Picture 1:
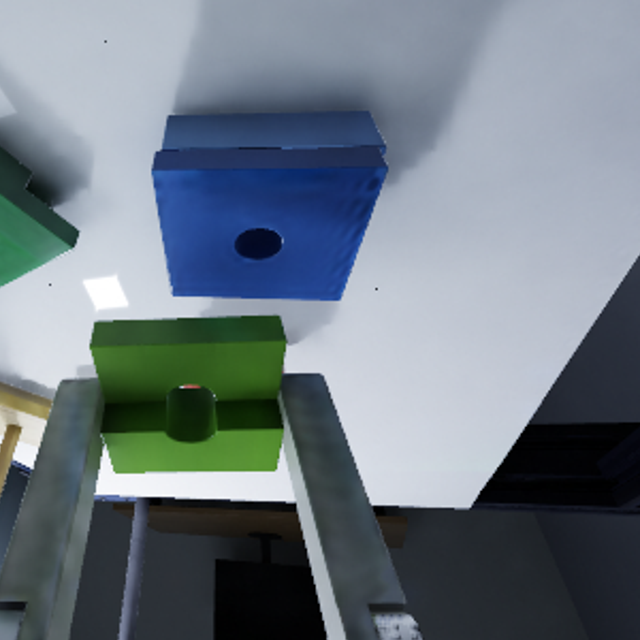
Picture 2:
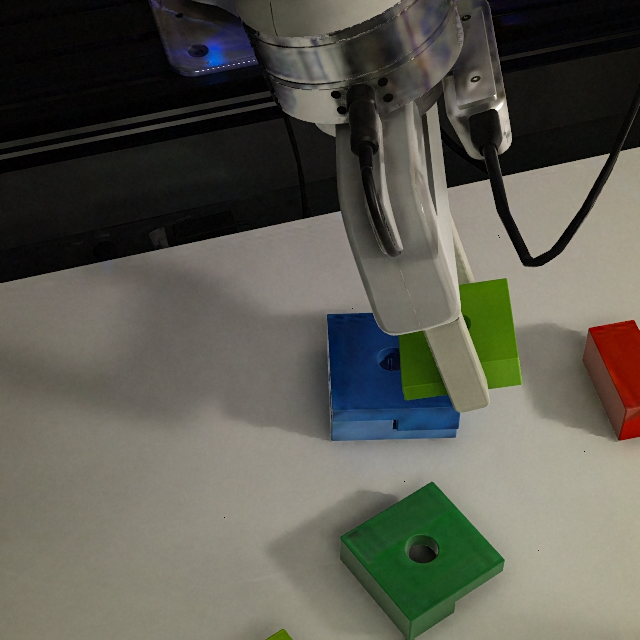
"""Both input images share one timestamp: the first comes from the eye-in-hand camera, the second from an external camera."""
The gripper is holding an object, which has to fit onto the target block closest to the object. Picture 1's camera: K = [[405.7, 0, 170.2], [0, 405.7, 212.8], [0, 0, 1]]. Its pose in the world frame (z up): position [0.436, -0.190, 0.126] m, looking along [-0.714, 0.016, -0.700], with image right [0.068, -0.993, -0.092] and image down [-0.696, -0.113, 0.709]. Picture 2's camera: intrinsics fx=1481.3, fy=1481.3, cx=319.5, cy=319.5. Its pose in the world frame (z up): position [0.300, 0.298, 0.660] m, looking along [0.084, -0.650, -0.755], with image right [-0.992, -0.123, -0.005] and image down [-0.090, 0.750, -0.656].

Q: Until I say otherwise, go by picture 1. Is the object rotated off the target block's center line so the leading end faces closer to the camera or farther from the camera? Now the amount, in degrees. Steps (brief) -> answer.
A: If it were straight, the object would be seen about 67° from end-on
It's seen about 56° from end-on
Its tail end leans 67 - 56 = 11° closer to the camera, so its leading end points farther from the camera
So: 11° farther
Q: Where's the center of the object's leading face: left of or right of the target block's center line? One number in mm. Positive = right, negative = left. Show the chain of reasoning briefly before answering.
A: Leading end at (189, 374), target block at (258, 244)
Gap along the axis ≈ 33.9 mm
Pushed straight on, it lands at (194, 294)
Its miss has a component of 63.7 px left
Scale that way ≈ 2.61 px/mm
Offset = 63.7 / 2.61 = 24.4 mm
So: -24.4
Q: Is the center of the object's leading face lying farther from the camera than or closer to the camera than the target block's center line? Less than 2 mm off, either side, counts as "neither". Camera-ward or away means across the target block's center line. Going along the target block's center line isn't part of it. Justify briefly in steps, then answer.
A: Picture 1: leading end at (189, 374), target block at (258, 244)
Picture 2: leading end at (458, 351), target block at (392, 358)
Let g be the gap along the axis, d the offset away from picture 1's camera, and s the offset to the right in picture 1
s ≈ -24.4 mm
In picture 1 it looks 44.7 mm out along the axis: 0.76 g + 0.64 d + 0.07 s = 44.7
In picture 2 it looks 34.4 mm across the axis (right is positive): 0.99 d - 0.11 s = 34.4
Solving: g = 34.1 mm, d = 32.0 mm
So: farther
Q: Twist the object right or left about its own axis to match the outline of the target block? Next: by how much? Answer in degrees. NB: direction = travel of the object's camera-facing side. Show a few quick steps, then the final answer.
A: Across its leading end, its midline runs from (107, 376) to (273, 371)
Matched to the target block, that would run from (108, 377) to (273, 370)
So it's rolled about 1° right
So: 1° left
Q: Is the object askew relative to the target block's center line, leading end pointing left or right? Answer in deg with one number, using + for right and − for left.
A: -6
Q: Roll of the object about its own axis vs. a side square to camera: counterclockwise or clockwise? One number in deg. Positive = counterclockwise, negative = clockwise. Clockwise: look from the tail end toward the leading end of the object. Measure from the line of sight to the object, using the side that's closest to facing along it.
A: 1
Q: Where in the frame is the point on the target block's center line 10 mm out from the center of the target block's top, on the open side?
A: (260, 267)
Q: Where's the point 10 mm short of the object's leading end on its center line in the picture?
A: (190, 400)
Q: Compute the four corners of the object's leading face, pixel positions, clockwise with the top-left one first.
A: (93, 320), (280, 314), (266, 417), (118, 420)
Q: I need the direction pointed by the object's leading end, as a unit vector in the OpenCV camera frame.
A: [0.01, -0.57, 0.82]
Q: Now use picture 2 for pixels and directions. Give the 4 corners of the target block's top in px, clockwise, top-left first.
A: (326, 313), (449, 309), (462, 407), (331, 411)
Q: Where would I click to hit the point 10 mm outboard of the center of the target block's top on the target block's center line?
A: (393, 347)
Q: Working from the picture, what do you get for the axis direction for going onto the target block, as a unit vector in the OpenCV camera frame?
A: [0.00, 0.66, 0.76]
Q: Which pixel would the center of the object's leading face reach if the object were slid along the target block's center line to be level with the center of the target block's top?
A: (454, 391)
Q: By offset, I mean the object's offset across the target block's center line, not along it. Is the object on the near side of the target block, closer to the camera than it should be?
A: Yes
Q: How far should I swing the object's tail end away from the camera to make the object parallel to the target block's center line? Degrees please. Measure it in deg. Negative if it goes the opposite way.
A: -4
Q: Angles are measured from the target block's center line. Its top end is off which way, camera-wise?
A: Away from the camera.
